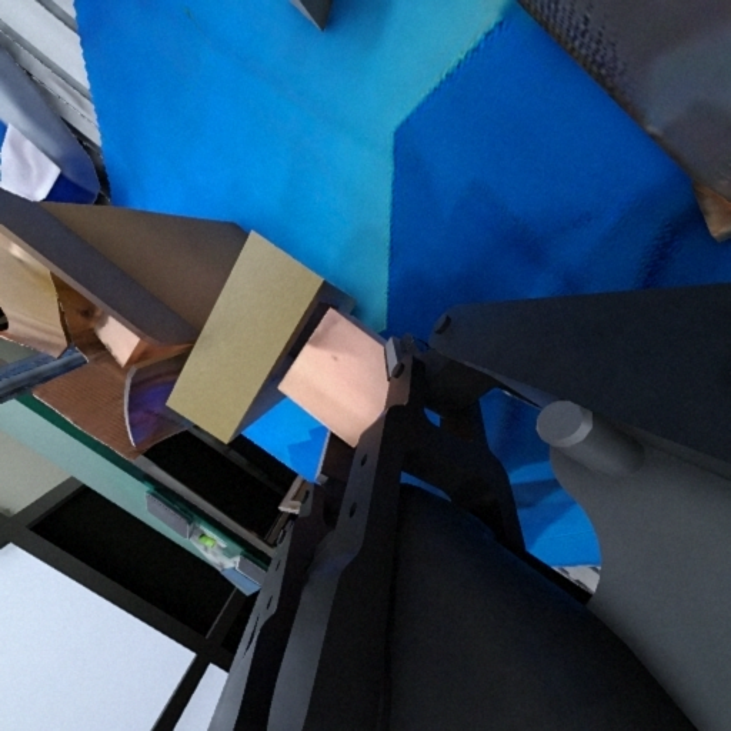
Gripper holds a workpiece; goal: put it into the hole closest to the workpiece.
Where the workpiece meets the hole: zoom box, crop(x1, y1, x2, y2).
crop(180, 230, 430, 480)
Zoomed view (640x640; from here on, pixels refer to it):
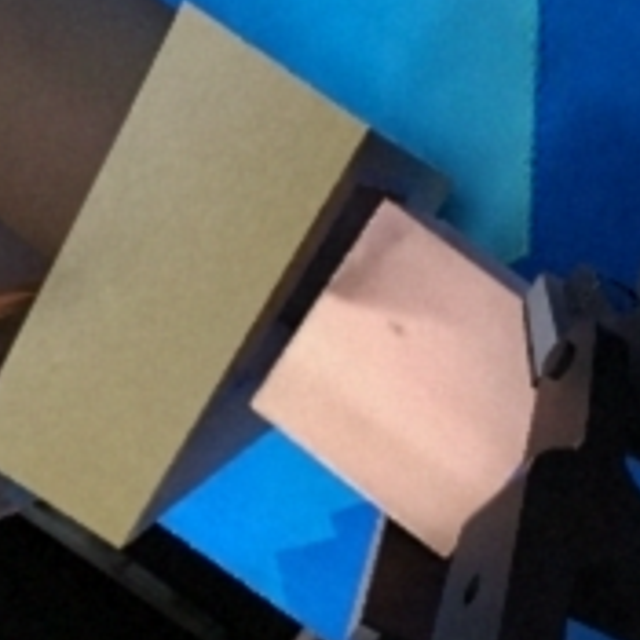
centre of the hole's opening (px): (332, 280)
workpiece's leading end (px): (359, 300)
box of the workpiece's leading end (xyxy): [248, 197, 443, 406]
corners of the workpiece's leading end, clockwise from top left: (384, 197), (443, 219), (342, 367), (248, 406)
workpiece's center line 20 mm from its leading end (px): (429, 353)
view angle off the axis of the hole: 78°
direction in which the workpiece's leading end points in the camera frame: [-0.80, -0.60, 0.06]
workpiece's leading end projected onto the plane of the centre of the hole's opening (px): (322, 275)
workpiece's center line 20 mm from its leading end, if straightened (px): (432, 349)

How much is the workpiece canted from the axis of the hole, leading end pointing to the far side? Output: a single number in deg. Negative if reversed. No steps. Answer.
+5

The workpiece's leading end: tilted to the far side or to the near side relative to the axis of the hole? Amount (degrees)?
5° to the far side

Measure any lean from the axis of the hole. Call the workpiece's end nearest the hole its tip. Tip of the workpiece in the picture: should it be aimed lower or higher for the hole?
lower

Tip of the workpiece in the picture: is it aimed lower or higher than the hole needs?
higher

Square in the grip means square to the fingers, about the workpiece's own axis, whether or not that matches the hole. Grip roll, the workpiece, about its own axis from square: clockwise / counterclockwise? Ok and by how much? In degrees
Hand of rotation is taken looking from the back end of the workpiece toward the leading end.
10° clockwise

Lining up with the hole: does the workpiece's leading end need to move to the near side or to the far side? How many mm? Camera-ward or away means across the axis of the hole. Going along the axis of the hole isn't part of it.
Unclear from this view: probably between 2.0 mm to the far side and 20.0 mm to the far side. I'd look again from closer, or from another side.

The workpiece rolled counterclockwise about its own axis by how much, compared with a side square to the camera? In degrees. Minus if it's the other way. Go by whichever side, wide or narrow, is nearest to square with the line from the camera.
+14
